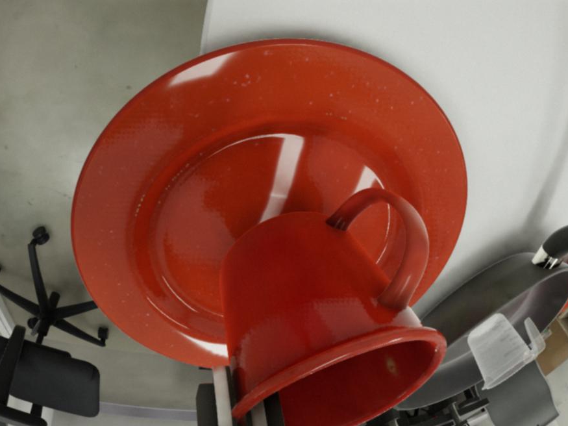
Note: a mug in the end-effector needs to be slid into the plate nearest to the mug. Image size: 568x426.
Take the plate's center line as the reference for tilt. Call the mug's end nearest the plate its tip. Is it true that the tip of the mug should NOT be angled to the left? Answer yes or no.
yes

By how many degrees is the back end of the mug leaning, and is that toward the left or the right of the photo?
4.7°, toward the right.

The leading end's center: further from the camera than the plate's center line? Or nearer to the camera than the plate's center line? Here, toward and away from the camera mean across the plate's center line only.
nearer

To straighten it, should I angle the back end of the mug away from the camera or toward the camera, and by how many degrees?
Away from the camera, 1.6 degrees

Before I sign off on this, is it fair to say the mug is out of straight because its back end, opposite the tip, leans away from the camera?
No
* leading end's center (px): (290, 270)
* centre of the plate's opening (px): (288, 274)
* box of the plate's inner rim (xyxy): [79, 50, 462, 369]
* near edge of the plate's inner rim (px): (222, 60)
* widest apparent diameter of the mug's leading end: 138 px
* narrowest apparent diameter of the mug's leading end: 99 px
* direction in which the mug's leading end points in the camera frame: [-0.22, -0.61, 0.77]
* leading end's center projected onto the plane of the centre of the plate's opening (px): (286, 259)
